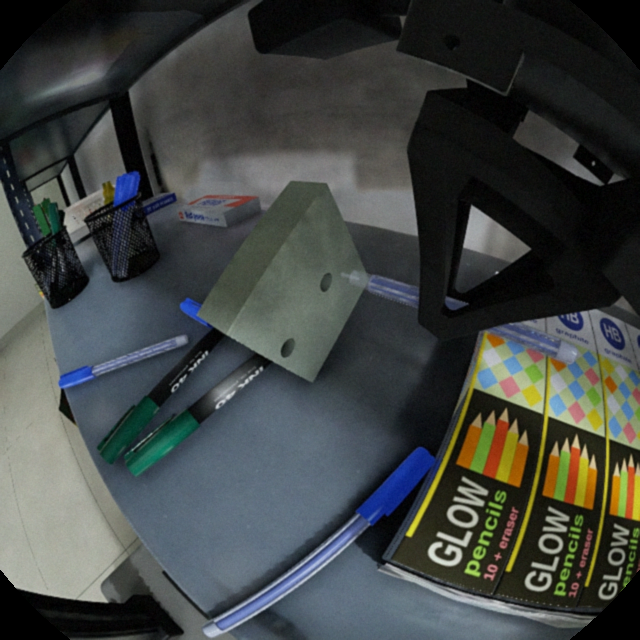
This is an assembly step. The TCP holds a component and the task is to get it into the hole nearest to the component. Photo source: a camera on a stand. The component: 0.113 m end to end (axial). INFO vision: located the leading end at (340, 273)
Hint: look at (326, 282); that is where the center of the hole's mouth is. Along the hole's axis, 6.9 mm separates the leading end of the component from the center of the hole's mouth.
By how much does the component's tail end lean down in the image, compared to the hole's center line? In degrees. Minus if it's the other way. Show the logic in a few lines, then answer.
Leading end at (340, 273)
50 mm back along its center line: (435, 303)
If it were straight, that would be at (436, 305)
The difference has a component of 1.5 px up in the image
At about 2.34 px/mm, that's 1.5 / 2.34 = 0.6 mm
Its tail end leans asin(0.6 / 50) = 1° that way, so its leading end points down in the image
Answer: -1

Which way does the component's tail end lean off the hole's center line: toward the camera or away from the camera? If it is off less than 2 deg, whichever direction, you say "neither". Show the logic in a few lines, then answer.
If it were straight, the component would be seen about 61° from end-on
It's seen about 57° from end-on
Its tail end leans 61 - 57 = 4° toward the camera, so its leading end points away from the camera
Answer: toward

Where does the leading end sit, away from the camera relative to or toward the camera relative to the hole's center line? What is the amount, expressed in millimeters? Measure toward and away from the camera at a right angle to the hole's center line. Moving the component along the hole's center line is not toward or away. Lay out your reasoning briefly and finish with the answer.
Leading end at (340, 273), hole at (326, 282)
Gap along the axis ≈ 6.9 mm
Pushed straight in, it lands at (329, 270)
Its miss has a component of 0.6 px toward the camera
Scale that way ≈ 1.01 px/mm
Offset = 0.6 / 1.01 = 0.6 mm
Answer: 0.6 mm toward

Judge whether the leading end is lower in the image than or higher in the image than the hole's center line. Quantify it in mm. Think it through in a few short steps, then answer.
Leading end at (340, 273), hole at (326, 282)
Gap along the axis ≈ 6.9 mm
Pushed straight in, it lands at (329, 270)
Its miss has a component of 12.4 px up in the image
Scale that way ≈ 1.94 px/mm
Offset = 12.4 / 1.94 = 6.4 mm
Answer: 6.4 mm higher
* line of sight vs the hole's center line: 59 deg
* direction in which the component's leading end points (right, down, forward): [-0.76, -0.32, 0.56]
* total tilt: 4 deg
